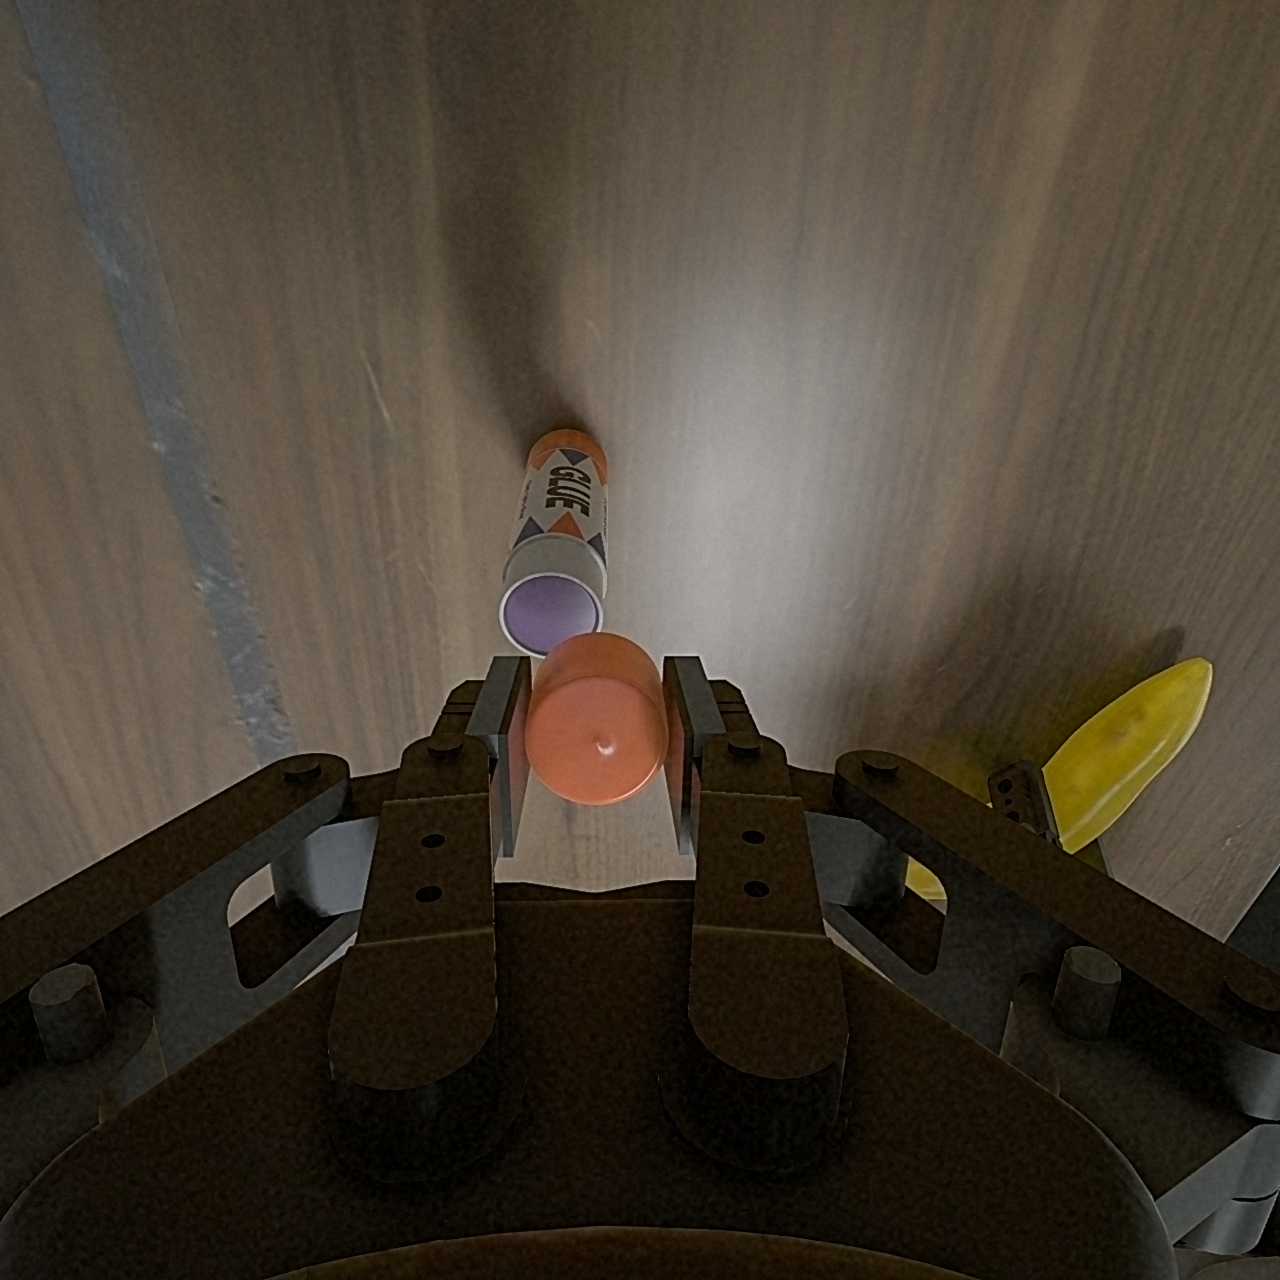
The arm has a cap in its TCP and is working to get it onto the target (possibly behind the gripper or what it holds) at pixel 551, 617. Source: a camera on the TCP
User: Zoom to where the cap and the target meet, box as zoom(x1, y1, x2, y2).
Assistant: zoom(440, 500, 810, 870)
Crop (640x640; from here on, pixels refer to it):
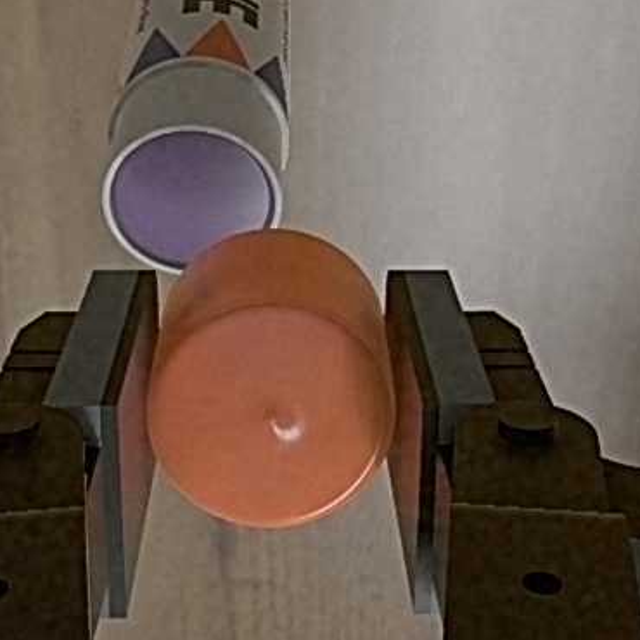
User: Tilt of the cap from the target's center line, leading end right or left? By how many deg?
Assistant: right, 1°
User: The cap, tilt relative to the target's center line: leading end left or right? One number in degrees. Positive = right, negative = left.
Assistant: 1
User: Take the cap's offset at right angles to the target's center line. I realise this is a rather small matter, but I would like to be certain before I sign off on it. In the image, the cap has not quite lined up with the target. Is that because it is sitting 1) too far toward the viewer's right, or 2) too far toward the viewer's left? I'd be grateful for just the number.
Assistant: 1
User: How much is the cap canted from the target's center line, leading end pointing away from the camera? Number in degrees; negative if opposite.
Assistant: 17
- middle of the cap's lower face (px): (273, 335)
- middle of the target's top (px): (192, 203)
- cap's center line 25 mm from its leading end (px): (271, 419)
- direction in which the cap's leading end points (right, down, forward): [-0.04, -0.29, 0.96]
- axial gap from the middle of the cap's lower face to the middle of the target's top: 29.5 mm
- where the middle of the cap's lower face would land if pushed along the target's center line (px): (275, 205)
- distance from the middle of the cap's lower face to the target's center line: 11.6 mm
